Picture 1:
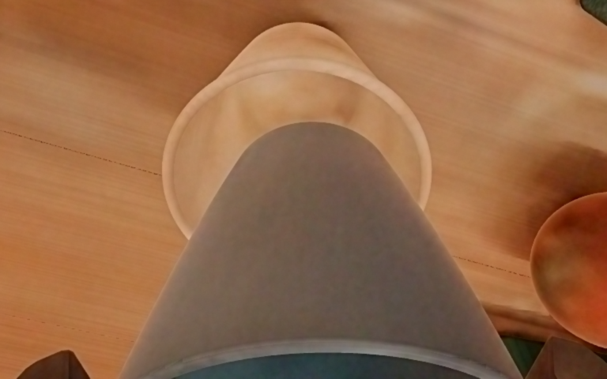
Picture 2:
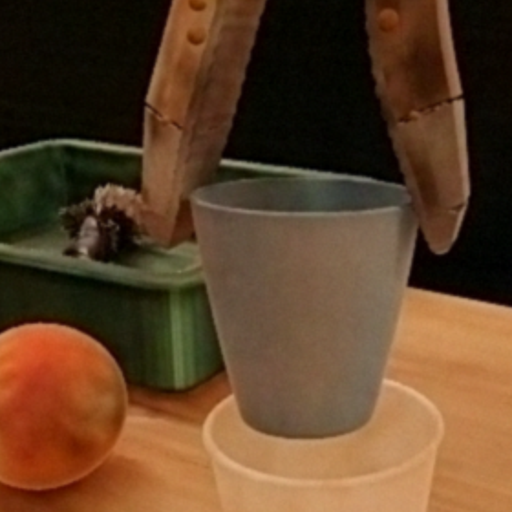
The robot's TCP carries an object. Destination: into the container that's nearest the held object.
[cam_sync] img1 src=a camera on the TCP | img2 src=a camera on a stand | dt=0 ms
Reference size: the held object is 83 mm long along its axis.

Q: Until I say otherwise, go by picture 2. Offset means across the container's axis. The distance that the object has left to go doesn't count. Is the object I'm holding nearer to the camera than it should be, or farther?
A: It's nearer than it should be.
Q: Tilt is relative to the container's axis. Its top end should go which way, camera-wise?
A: Toward the camera.
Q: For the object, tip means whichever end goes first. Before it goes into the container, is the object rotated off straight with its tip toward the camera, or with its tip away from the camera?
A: It's rotated with its tip toward the camera.
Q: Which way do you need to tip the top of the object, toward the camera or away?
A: toward
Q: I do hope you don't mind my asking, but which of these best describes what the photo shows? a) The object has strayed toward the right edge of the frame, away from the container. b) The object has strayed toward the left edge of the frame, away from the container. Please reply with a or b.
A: b
